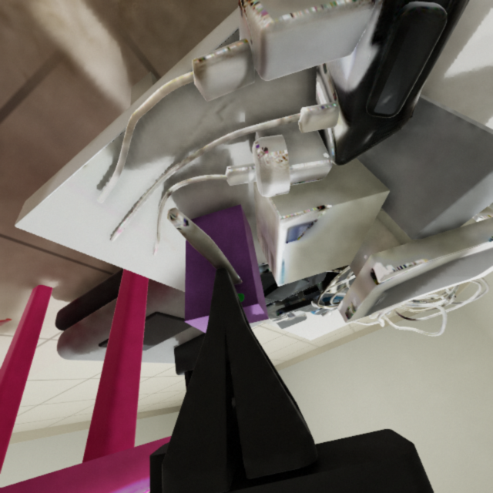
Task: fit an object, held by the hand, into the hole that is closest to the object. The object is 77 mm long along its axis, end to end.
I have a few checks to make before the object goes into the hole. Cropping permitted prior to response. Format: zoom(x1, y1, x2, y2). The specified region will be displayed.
zoom(200, 230, 300, 330)
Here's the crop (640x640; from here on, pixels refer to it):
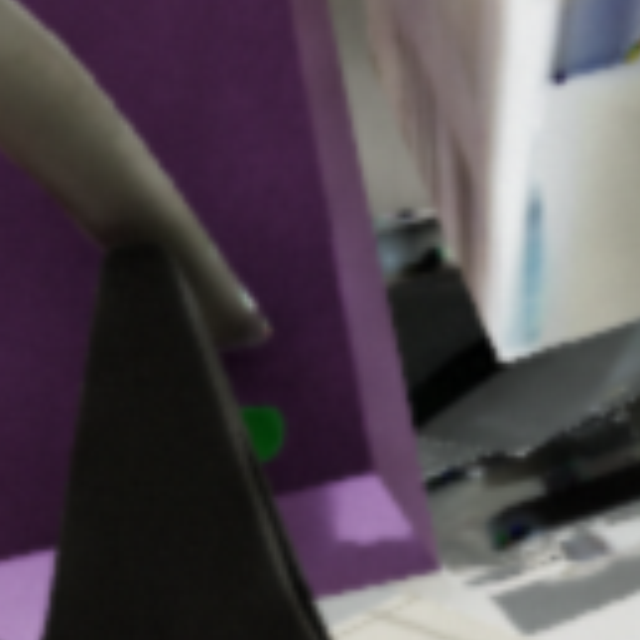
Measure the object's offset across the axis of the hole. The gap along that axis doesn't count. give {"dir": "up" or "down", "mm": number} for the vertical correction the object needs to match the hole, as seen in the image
{"dir": "down", "mm": 10}
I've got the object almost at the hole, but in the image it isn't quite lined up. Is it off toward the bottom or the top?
top
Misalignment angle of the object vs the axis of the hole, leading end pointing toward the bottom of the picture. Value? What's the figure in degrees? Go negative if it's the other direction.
-4
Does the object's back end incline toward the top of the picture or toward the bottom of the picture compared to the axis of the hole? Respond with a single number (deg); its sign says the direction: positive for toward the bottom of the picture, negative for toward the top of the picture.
4
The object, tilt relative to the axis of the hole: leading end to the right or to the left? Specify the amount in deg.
0 deg
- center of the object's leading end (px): [234, 340]
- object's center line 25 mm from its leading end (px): [145, 242]
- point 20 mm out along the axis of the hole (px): [156, 358]
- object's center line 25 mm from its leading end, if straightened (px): [147, 224]
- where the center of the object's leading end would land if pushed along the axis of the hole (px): [235, 341]
